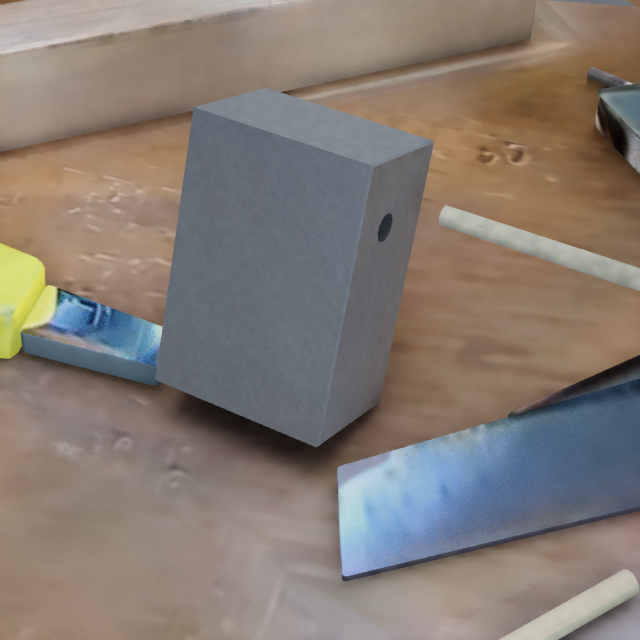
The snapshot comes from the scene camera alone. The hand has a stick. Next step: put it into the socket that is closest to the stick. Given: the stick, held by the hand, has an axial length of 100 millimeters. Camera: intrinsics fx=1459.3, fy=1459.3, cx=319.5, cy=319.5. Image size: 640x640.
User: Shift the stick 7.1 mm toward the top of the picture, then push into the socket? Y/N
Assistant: No. That move goes the wrong way. Move the stick 7.1 mm toward the bottom of the picture. Then guide it straight in.
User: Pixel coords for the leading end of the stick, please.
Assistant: [443, 215]
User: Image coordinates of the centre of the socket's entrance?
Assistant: [385, 227]
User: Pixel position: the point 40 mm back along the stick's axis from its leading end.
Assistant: [606, 268]
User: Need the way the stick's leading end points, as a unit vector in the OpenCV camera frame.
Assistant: [-0.86, -0.32, 0.39]
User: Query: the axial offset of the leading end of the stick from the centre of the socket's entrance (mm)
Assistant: 12.8 mm
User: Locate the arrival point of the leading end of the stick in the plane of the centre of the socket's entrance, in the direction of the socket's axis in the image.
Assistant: [394, 198]
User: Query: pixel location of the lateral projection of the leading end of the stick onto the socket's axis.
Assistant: [433, 244]
